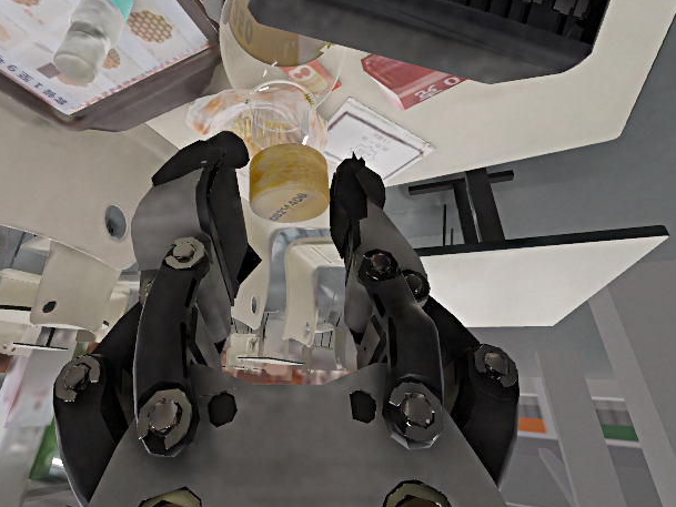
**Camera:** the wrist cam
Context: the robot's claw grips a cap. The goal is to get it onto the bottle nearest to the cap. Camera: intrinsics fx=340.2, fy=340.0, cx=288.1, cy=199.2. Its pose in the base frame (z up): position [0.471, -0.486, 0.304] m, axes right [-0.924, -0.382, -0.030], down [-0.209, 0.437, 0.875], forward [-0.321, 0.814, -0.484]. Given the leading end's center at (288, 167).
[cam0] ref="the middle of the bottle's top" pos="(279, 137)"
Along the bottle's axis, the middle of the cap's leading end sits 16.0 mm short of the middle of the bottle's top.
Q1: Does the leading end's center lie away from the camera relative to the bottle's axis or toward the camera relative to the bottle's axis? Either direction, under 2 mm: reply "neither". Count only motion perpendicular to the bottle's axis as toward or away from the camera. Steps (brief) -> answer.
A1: Leading end at (288, 167), bottle at (279, 137)
Gap along the axis ≈ 16.0 mm
Pushed straight on, it lands at (289, 133)
Its miss has a component of 4.4 px toward the camera
Scale that way ≈ 1.61 px/mm
Offset = 4.4 / 1.61 = 2.7 mm
=> toward
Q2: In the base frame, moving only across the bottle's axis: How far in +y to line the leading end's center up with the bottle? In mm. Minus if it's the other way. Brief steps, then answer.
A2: Move right ≈ -3.8 mm, along [-0.94, -0.34, 0.00]
Move away from the camera ≈ 2.8 mm, along [-0.34, 0.94, 0.00]
y: -3.8 × -0.34 + 2.8 × 0.94 = 3.9 mm
=> 3.9
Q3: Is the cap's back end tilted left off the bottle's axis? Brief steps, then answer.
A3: Leading end at (288, 167)
10 mm back along its center line: (289, 189)
If it were straight, that would be at (287, 190)
The difference has a component of 1.7 px right
At about 2.77 px/mm, that's 1.7 / 2.77 = 0.6 mm
Its back end leans asin(0.6 / 10) = 3° that way, so its leading end points left
=> no
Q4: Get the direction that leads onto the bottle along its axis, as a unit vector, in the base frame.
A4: [0.00, 0.00, -1.00]
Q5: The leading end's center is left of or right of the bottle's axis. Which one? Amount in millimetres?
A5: right, 3.8 mm
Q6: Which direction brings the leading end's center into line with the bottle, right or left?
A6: left
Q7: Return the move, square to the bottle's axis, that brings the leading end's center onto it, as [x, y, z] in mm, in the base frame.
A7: [2.6, 3.9, 0.0]
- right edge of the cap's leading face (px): (326, 167)
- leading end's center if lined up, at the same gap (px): (278, 170)
